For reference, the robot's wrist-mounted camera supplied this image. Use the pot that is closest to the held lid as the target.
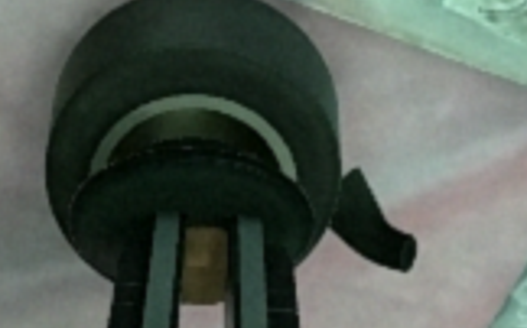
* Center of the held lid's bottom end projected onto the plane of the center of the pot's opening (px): (194, 170)
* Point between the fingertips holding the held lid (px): (205, 263)
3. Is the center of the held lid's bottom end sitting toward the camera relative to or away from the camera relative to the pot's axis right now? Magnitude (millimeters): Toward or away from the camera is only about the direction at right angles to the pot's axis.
Toward, 6.6 mm
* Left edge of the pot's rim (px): (100, 188)
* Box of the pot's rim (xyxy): [101, 107, 283, 268]
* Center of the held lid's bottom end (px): (193, 188)
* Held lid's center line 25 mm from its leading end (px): (189, 279)
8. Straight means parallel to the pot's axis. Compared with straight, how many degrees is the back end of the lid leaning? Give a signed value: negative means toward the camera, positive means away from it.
+24°
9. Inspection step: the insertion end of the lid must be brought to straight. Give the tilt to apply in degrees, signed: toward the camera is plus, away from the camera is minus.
-24°
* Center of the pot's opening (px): (192, 191)
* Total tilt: 24 deg
